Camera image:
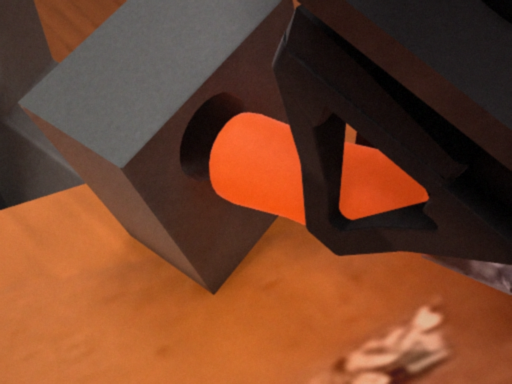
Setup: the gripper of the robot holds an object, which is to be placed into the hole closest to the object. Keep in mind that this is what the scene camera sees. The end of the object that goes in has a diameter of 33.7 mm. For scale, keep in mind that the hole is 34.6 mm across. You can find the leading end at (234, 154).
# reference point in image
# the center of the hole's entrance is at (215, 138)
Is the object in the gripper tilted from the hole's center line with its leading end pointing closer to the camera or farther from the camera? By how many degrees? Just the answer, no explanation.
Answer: Farther, 3 deg
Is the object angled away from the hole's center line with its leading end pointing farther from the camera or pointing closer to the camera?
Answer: Farther
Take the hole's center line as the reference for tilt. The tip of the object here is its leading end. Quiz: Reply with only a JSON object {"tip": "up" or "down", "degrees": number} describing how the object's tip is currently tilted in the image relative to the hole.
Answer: {"tip": "down", "degrees": 8}
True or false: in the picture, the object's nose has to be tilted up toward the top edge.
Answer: True
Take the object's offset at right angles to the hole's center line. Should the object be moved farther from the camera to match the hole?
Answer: No
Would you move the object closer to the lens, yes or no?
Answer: Yes
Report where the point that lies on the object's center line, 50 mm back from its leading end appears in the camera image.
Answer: (352, 192)
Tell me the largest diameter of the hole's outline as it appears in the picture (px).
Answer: 97 px
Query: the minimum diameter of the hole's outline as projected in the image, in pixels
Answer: 57 px
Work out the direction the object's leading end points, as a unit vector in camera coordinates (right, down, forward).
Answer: [-0.79, -0.28, 0.55]
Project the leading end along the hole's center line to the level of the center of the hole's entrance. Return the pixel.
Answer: (226, 150)
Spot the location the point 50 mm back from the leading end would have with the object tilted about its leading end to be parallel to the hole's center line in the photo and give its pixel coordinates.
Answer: (346, 214)
